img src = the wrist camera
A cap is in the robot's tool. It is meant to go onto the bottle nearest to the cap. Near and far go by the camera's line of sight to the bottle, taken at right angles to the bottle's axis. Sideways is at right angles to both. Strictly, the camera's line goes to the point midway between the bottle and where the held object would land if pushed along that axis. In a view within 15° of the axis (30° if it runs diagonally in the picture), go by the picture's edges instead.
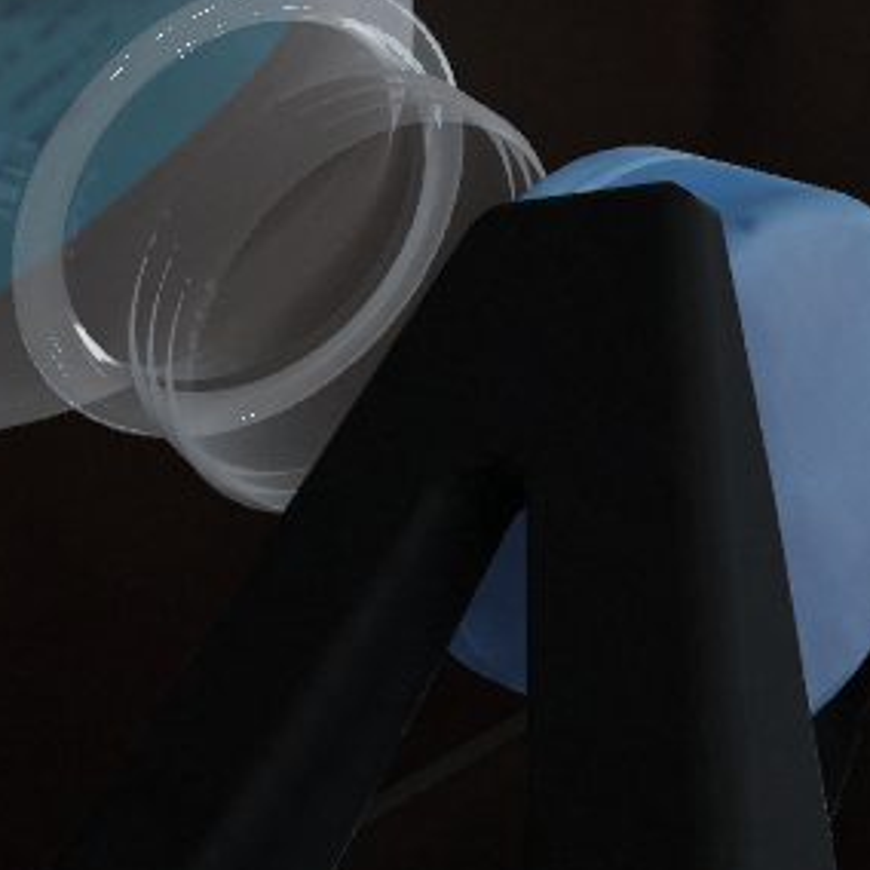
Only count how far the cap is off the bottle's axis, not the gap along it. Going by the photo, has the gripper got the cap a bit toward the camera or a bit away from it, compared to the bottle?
A bit away from the camera, 5.2 mm.
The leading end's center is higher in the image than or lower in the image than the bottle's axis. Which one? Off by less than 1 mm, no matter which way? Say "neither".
Higher
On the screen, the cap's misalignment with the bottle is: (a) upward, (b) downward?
(a) upward
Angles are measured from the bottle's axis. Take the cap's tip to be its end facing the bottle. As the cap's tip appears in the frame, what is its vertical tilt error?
Tip tilted down
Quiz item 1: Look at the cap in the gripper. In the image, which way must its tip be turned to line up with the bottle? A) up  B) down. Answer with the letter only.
A
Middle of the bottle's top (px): [383, 312]
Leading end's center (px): [593, 406]
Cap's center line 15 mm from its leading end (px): [785, 473]
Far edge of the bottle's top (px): [503, 406]
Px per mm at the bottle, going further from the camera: 12.0
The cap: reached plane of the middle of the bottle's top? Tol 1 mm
No
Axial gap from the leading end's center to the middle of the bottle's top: 13.8 mm
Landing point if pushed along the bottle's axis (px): [465, 306]
